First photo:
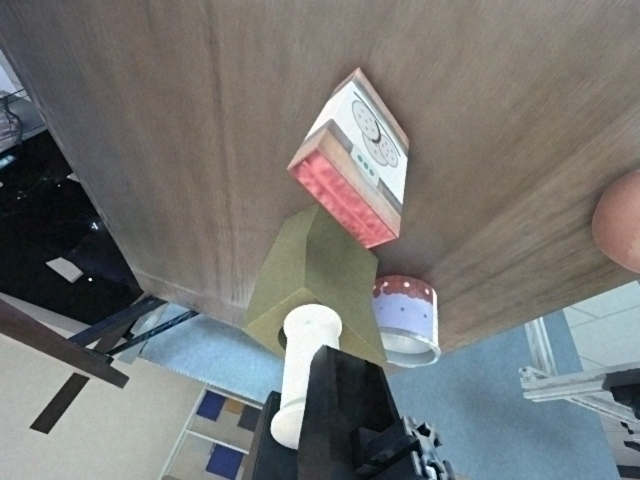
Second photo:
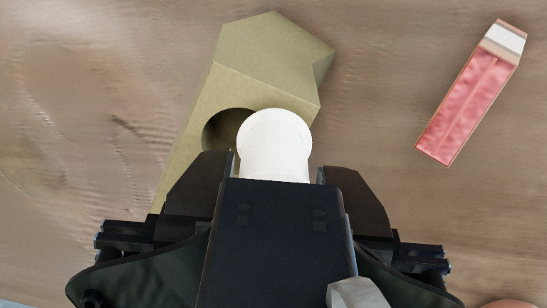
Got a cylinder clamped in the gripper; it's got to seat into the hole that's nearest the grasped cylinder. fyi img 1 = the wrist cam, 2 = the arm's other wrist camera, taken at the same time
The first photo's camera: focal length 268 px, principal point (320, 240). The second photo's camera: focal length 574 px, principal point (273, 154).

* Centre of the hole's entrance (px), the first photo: (305, 337)
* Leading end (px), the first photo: (312, 325)
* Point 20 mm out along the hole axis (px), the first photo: (304, 370)
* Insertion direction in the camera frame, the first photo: [-0.02, -0.48, 0.88]
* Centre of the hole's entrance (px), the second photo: (238, 142)
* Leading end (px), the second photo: (274, 142)
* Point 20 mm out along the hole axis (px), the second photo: (236, 165)
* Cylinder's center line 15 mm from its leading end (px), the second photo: (274, 160)
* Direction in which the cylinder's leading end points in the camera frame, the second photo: [0.00, -0.47, 0.88]
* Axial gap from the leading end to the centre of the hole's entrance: 4 mm
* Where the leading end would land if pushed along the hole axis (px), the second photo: (274, 137)
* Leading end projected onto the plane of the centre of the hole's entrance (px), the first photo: (312, 319)
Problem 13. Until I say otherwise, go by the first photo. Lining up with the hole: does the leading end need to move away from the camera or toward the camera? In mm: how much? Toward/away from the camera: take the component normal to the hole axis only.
Away, 14 mm
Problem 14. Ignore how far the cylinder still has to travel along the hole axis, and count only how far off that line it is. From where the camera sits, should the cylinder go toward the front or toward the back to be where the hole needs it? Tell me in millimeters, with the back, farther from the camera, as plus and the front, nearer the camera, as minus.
+14 mm
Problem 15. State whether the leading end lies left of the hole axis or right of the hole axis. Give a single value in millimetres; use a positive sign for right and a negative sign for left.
4
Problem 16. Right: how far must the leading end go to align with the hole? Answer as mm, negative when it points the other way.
-4
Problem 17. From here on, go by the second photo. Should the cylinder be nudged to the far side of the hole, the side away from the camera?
Yes
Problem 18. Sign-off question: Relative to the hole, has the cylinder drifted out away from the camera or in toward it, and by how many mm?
In toward the camera, 3 mm
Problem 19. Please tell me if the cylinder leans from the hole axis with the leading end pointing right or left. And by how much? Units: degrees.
Right, 1 degree
